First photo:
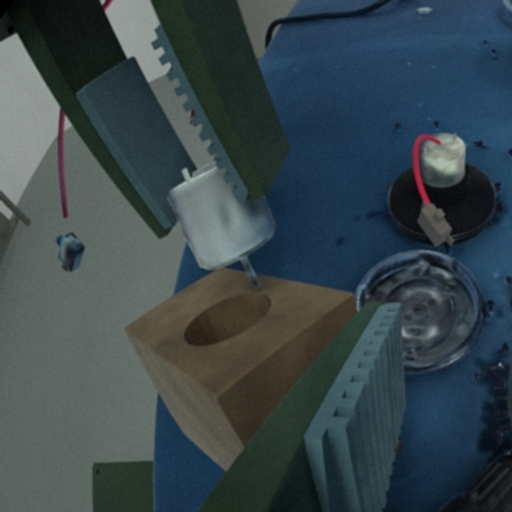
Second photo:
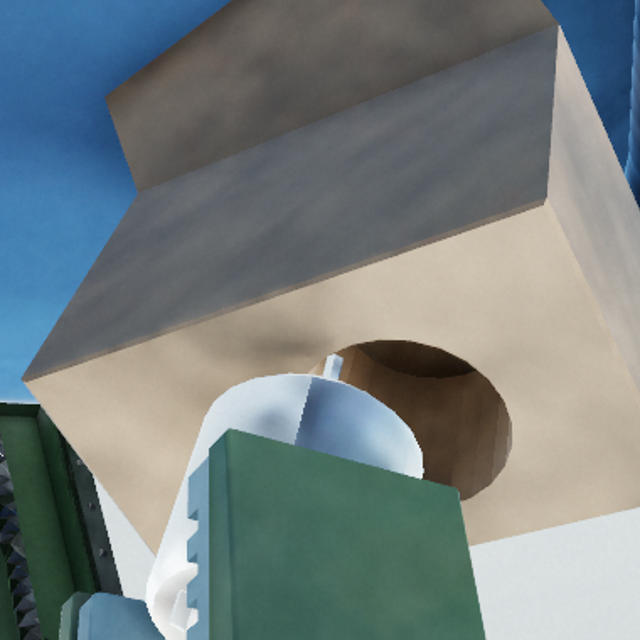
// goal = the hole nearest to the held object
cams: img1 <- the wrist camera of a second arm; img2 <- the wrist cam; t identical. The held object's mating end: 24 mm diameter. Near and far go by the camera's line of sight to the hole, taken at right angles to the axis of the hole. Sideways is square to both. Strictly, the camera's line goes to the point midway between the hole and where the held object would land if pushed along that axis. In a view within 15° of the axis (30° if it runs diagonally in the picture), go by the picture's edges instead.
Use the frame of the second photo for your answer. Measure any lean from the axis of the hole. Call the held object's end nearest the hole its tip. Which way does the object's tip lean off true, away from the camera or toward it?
Toward

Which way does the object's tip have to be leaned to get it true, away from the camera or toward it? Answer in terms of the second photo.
Away

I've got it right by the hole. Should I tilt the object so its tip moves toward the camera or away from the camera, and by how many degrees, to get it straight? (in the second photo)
Tip away from the camera, 8°

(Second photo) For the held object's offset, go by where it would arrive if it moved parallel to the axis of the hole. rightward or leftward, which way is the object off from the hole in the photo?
leftward

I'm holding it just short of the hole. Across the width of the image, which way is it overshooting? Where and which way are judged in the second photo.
To the left.

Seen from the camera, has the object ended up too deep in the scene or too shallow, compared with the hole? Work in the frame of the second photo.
Too shallow

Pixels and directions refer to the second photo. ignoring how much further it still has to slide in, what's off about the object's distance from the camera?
it's too close

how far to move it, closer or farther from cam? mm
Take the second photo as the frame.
farther, 9.5 mm
